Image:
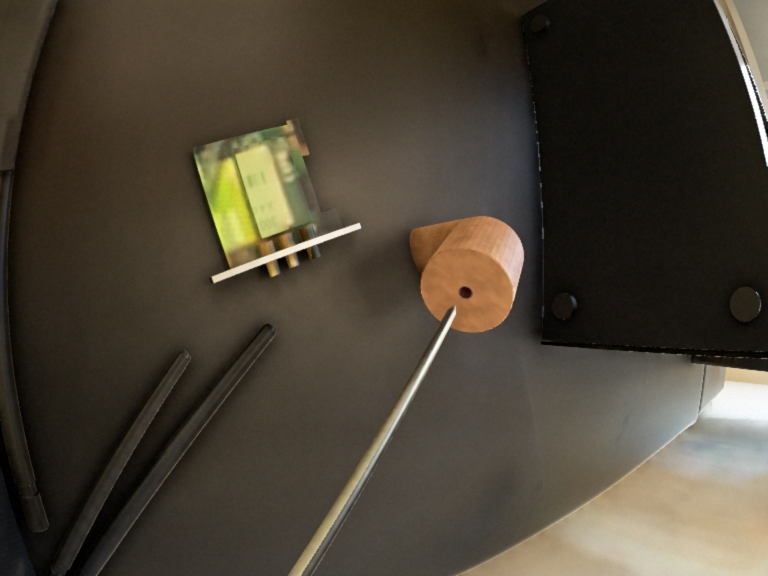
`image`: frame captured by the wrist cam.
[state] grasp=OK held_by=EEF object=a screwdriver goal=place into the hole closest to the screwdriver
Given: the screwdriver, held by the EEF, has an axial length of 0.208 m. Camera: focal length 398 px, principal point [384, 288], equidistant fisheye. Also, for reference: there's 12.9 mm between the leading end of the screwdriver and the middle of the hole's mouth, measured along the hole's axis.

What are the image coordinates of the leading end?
[454, 306]

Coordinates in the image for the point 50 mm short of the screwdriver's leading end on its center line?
[417, 376]

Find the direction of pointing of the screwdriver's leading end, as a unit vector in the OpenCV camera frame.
[0.38, -0.41, 0.83]

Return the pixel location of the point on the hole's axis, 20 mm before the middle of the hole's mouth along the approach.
[453, 315]

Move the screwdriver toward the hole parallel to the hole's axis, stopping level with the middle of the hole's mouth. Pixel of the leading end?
[461, 291]

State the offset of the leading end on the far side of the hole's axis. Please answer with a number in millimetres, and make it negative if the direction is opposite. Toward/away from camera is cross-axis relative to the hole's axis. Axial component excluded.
0.6

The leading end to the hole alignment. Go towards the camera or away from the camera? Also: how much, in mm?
towards, 0.6 mm

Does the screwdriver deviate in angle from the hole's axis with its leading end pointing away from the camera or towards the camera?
away

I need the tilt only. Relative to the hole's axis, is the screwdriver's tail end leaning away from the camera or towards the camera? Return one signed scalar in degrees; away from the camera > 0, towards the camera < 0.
-4

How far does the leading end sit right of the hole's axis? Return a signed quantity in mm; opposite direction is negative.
-1.6

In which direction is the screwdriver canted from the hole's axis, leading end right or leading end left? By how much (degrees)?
0 deg

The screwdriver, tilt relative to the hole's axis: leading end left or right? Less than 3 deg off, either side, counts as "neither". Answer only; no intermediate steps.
neither
